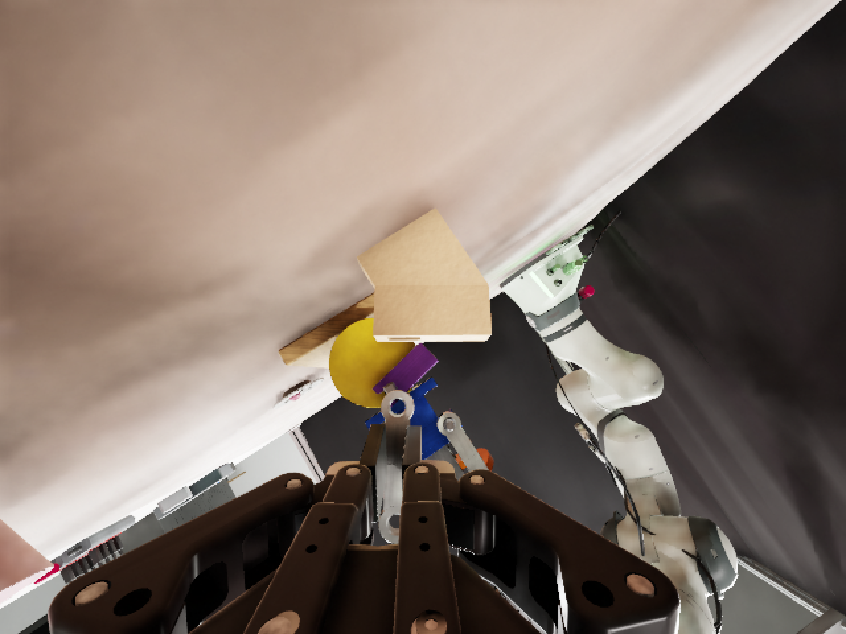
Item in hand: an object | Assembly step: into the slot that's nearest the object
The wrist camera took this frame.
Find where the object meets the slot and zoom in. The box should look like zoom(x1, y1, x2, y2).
zoom(280, 310, 530, 560)
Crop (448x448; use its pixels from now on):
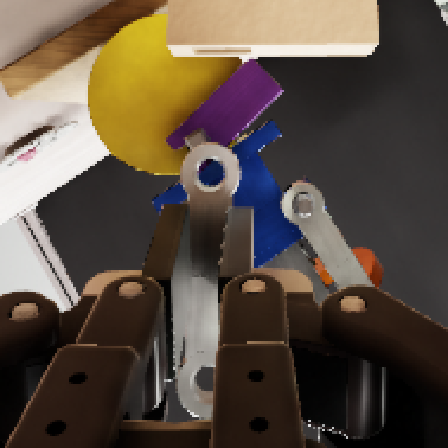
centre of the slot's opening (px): [222, 51]
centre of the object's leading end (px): [211, 142]
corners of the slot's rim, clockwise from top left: [191, 48], [251, 48], [252, 53], [194, 53]
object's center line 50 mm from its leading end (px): [209, 339]
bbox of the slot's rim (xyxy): [191, 48, 252, 53]
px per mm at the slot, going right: 3.4
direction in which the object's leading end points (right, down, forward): [0.00, -0.98, 0.18]
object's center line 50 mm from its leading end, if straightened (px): [207, 345]
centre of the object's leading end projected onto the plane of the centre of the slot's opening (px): [212, 47]
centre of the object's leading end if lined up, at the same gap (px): [221, 143]

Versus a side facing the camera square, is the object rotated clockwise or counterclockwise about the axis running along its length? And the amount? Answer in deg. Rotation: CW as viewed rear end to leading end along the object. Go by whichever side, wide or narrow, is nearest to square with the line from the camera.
counterclockwise, 4 degrees

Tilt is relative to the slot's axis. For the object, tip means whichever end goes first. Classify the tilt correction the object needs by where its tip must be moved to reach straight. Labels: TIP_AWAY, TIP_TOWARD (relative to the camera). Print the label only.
TIP_AWAY

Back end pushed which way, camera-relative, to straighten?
Toward the camera.

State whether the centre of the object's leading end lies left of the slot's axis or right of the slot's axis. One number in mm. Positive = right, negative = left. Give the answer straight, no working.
-2.8

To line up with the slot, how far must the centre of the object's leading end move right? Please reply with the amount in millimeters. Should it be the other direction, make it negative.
2.8

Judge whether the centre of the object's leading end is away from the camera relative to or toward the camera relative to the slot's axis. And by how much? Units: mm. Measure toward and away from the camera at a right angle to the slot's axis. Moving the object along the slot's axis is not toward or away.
Unclear from this view: probably between 11.0 mm toward and 2.0 mm away. A closer look or another angle would help.
